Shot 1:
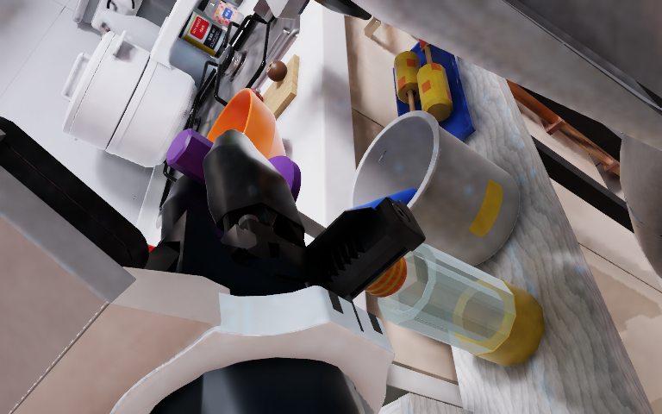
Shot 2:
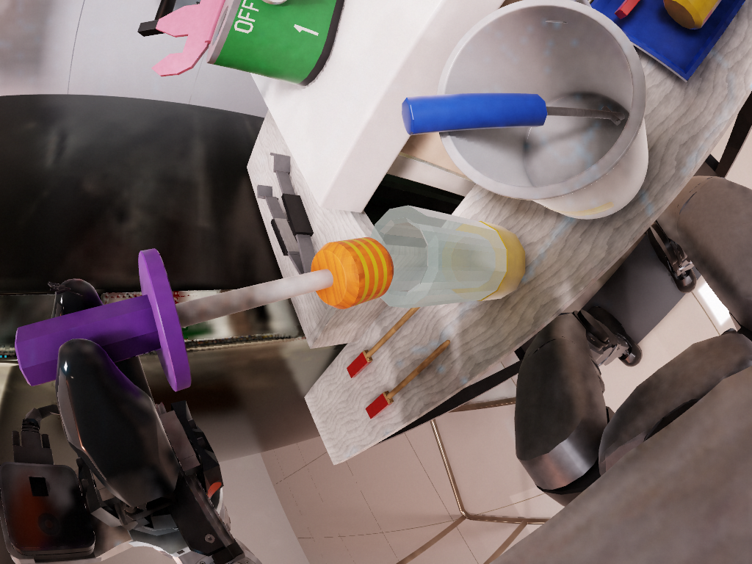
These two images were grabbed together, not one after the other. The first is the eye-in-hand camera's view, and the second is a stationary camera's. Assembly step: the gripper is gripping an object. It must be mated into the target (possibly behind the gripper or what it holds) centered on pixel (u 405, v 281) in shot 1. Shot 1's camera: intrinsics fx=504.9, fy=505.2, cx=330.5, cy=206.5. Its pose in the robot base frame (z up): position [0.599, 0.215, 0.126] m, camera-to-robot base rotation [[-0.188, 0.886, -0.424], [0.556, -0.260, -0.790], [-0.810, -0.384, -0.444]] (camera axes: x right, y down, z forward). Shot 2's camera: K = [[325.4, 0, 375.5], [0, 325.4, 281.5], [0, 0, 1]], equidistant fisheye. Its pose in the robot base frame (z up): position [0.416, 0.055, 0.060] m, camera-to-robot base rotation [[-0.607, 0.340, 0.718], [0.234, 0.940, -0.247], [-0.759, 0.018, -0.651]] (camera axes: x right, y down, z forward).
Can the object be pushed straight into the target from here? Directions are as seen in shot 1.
Not yet. Swing the object's back end 6.0° toward the bottom of the picture and 10.1° away from the viewer, pivoting on its leading end. Shift the object 4.6 mm away from the viewer. Then push it straight in.
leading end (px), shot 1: (390, 276)
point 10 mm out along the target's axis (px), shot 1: (391, 275)
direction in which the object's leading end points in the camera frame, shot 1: [0.68, 0.45, 0.58]
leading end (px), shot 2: (374, 266)
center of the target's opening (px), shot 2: (398, 256)
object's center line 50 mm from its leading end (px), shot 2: (271, 292)
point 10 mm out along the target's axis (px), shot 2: (382, 256)
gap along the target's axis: 13.5 mm
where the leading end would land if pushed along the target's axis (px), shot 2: (397, 266)
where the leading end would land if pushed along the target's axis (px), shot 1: (409, 284)
